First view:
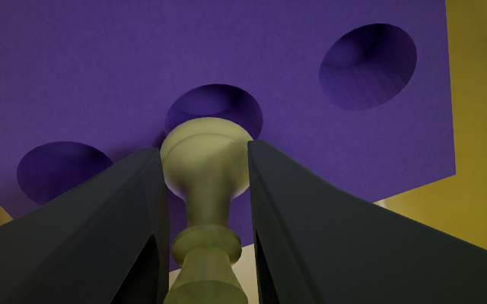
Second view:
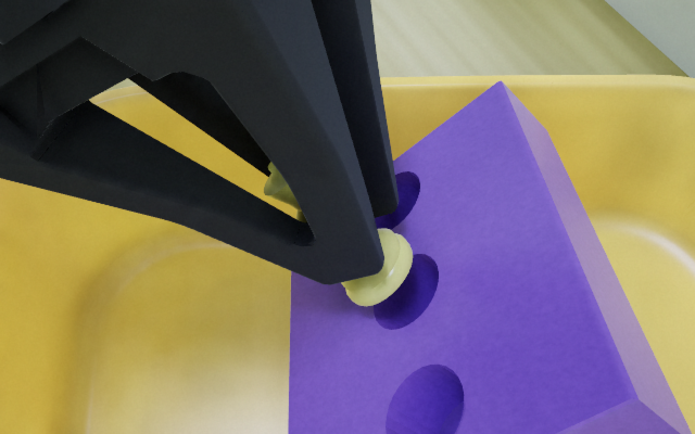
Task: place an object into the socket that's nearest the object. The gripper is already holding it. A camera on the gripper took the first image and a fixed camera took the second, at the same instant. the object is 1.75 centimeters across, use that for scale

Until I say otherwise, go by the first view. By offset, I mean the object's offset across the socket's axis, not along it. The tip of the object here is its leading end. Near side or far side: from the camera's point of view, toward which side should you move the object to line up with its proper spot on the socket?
Near side
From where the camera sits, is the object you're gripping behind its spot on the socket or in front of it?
Behind
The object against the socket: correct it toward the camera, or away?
toward the camera
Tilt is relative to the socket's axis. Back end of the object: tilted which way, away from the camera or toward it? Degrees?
Toward the camera, 2°
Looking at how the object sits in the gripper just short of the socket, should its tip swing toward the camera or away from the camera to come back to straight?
Its tip should swing 2° toward the camera.
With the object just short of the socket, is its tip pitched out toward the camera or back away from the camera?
Back away from the camera
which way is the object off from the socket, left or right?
left
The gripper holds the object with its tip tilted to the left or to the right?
The tip is tilted to the right.
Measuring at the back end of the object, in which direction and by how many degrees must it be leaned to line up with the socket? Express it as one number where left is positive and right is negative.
-6°
